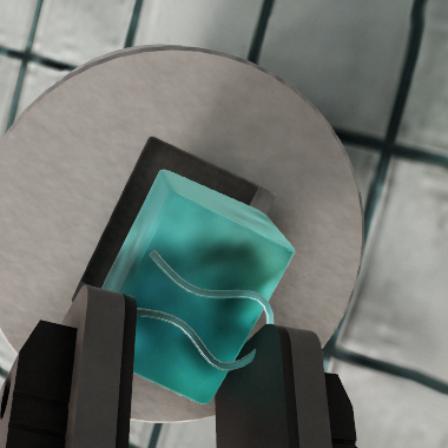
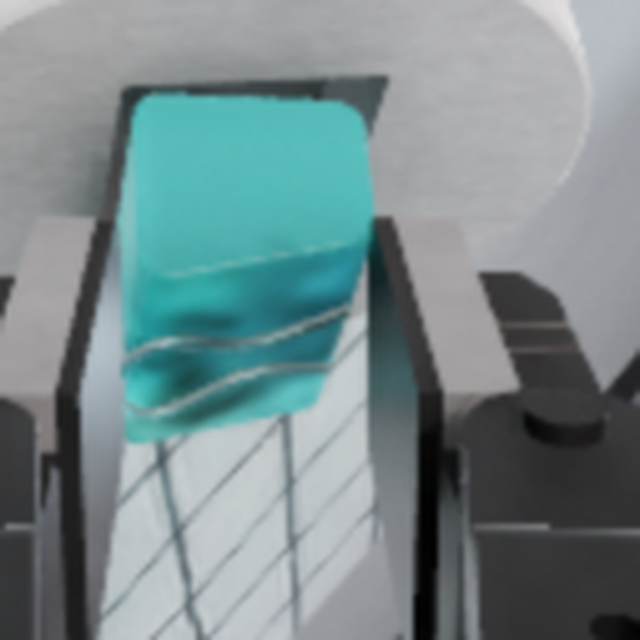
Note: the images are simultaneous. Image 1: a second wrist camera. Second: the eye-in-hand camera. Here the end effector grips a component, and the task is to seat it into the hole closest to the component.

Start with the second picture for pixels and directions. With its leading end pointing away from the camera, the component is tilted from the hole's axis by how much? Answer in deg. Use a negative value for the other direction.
+4.2

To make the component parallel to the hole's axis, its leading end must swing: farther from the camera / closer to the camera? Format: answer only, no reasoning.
closer

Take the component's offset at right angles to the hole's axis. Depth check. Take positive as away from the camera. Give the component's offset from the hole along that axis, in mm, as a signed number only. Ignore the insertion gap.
-2

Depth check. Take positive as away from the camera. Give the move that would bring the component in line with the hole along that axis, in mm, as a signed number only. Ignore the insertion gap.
+2

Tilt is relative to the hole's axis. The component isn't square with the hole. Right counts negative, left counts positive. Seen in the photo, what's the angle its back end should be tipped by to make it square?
-5.2°

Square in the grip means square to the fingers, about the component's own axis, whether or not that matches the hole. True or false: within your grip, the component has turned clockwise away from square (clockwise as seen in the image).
True

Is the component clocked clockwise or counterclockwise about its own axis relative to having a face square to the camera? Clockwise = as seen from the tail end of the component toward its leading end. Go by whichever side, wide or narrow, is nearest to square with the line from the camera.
clockwise

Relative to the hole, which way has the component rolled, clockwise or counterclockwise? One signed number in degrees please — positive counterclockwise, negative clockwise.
+0.1

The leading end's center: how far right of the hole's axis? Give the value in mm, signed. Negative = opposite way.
-1

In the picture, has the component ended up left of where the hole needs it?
Yes
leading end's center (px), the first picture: (175, 262)
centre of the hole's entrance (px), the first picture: (173, 249)
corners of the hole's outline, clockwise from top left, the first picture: (149, 134), (277, 194), (194, 353), (70, 301)
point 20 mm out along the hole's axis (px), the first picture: (184, 288)
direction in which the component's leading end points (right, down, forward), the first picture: [-0.17, -0.21, 0.96]
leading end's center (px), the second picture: (227, 190)
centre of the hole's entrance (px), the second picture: (232, 181)
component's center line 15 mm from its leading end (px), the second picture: (236, 329)
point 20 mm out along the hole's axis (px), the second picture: (267, 372)
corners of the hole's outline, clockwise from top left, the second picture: (121, 86), (391, 75), (325, 262), (92, 275)
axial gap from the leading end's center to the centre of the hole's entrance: 2 mm
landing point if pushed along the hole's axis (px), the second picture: (224, 173)
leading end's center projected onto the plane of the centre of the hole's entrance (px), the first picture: (174, 259)

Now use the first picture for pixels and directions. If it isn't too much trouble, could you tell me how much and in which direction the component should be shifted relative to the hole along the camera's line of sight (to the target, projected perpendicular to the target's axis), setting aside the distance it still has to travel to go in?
2 mm toward the camera

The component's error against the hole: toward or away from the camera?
Away
